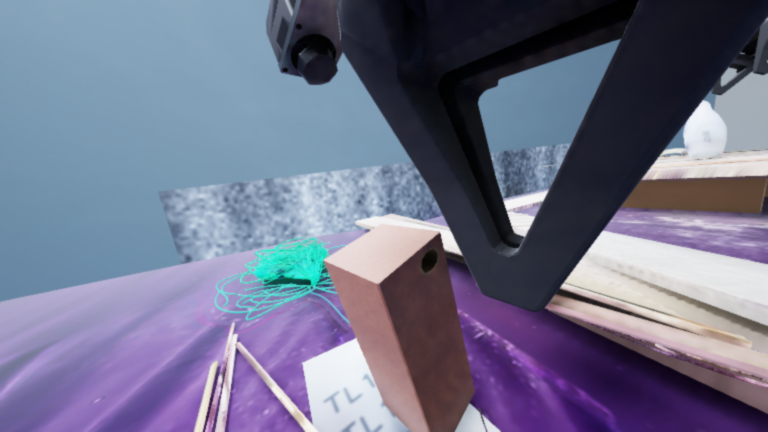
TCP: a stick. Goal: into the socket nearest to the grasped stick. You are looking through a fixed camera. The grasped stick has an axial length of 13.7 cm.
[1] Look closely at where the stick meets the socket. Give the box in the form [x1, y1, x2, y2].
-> [390, 140, 670, 420]
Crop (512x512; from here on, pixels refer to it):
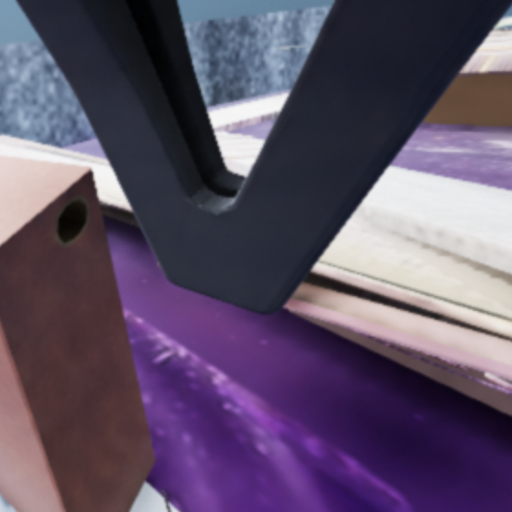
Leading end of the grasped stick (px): (164, 255)
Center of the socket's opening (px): (72, 220)
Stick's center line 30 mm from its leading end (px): (433, 337)
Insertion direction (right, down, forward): [-0.67, -0.06, 0.74]
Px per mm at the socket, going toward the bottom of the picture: 5.2
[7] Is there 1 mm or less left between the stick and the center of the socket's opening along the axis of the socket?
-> No
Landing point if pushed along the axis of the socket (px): (73, 230)
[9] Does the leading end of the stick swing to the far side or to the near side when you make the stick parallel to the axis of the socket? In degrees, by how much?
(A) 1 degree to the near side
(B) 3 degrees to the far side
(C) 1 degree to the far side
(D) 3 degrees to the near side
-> B
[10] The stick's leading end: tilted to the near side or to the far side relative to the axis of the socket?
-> Near side
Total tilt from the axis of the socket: 3 degrees
